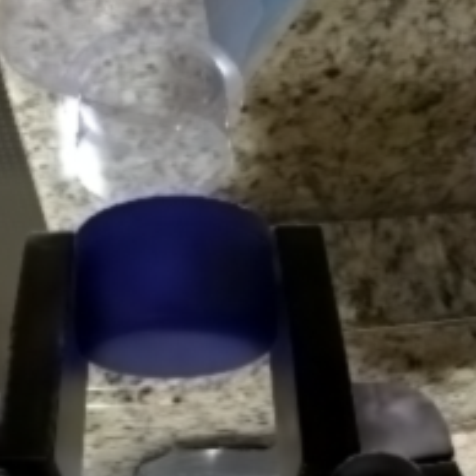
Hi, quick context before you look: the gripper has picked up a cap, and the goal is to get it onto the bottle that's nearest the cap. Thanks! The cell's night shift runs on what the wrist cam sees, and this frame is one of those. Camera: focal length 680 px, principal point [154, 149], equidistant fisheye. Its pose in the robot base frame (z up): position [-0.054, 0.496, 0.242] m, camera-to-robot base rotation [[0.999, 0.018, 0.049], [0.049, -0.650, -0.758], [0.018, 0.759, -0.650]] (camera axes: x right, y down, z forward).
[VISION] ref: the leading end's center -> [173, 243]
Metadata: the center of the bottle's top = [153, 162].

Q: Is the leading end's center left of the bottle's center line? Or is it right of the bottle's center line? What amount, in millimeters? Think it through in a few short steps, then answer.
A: Leading end at [173, 243], bottle at [153, 162]
Gap along the axis ≈ 12.7 mm
Pushed straight on, it lands at [170, 178]
Its miss has a component of 16.3 px right
Scale that way ≈ 6.12 px/mm
Offset = 16.3 / 6.12 = 2.7 mm
Answer: Right, 2.7 mm

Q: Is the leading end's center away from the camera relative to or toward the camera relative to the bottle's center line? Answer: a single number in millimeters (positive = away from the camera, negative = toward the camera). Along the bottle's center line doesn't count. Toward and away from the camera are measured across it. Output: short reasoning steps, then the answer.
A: Leading end at [173, 243], bottle at [153, 162]
Gap along the axis ≈ 12.7 mm
Pushed straight on, it lands at [170, 178]
Its miss has a component of 16.8 px away from the camera
Scale that way ≈ 3.83 px/mm
Offset = 16.8 / 3.83 = 4.4 mm
Answer: 4.4

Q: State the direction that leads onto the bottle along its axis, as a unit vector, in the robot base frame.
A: [0.00, 0.00, -1.00]

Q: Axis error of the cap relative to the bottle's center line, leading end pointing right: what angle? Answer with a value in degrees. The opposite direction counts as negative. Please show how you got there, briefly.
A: Leading end at [173, 243]
10 mm back along its center line: [174, 303]
If it were straight, that would be at [175, 300]
The difference has a component of 0.8 px left
At about 6.79 px/mm, that's 0.8 / 6.79 = 0.1 mm
Its back end leans asin(0.1 / 10) = 1° that way, so its leading end points right
Answer: 1

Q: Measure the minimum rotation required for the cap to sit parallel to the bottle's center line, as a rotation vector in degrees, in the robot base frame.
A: [-7, 0, 0]

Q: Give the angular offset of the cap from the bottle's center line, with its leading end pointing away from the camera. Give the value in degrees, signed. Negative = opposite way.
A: -7

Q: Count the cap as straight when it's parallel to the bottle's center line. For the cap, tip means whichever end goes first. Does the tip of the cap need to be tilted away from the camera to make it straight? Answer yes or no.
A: yes

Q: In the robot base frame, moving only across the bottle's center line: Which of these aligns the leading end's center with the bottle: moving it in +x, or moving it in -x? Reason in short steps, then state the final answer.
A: Move right ≈ -2.7 mm, along [1.00, 0.08, 0.00]
Move away from the camera ≈ -4.4 mm, along [0.08, -1.00, 0.00]
x: -2.7 × 1.0 + -4.4 × 0.08 = -3.1 mm
Answer: -x
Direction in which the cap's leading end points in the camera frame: [-0.01, -0.83, 0.56]
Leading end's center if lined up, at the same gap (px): [155, 228]
